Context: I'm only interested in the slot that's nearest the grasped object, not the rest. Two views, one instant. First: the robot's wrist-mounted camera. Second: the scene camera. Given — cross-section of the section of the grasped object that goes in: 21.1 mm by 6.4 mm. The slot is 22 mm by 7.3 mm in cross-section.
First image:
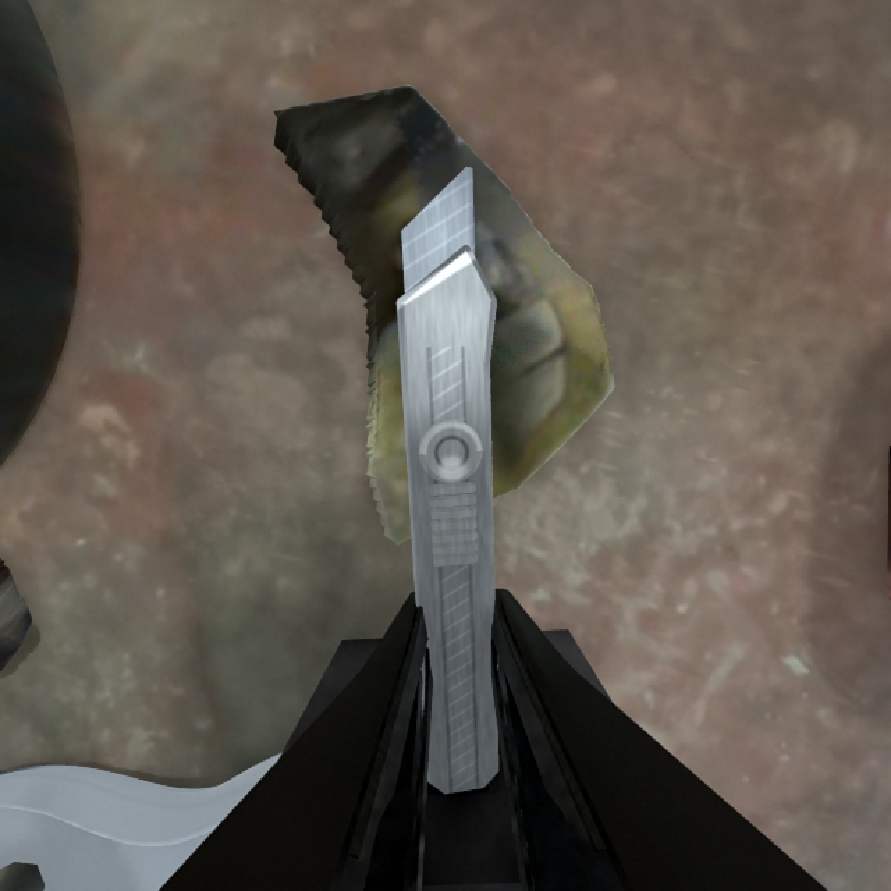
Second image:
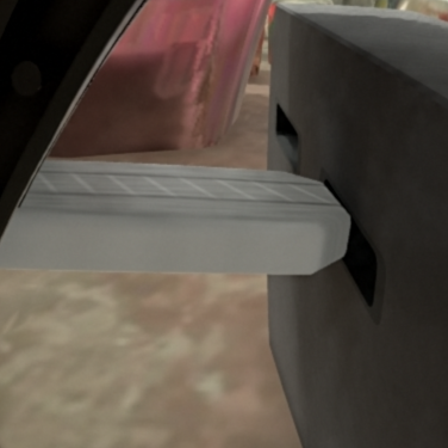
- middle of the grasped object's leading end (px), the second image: (335, 218)
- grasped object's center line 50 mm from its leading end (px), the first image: (457, 628)

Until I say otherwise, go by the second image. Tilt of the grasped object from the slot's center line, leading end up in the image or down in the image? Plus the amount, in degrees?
down, 7°

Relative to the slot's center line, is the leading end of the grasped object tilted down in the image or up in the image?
down
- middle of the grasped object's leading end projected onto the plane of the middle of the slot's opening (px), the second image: (339, 218)
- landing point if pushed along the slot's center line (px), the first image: (462, 782)
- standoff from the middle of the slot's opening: 0.6 mm
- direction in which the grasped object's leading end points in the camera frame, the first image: [0.04, 0.99, 0.15]
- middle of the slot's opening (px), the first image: (453, 778)
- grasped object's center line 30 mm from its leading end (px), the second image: (95, 209)

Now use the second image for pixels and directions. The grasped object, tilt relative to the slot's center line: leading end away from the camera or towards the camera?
away

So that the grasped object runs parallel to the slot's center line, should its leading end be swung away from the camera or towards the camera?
towards
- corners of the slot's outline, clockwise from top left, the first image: (417, 767), (488, 764), (491, 791), (415, 794)
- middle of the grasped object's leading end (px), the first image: (462, 780)
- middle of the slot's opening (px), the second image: (345, 236)
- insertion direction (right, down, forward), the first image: [0.06, 1.00, 0.03]

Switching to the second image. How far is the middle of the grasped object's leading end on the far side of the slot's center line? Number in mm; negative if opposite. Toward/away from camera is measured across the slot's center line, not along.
2.0
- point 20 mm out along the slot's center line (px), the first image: (449, 714)

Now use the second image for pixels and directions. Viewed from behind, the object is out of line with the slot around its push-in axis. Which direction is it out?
Counterclockwise

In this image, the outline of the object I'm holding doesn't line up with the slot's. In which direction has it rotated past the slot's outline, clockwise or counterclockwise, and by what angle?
Counterclockwise, 6°.
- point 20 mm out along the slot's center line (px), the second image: (183, 251)
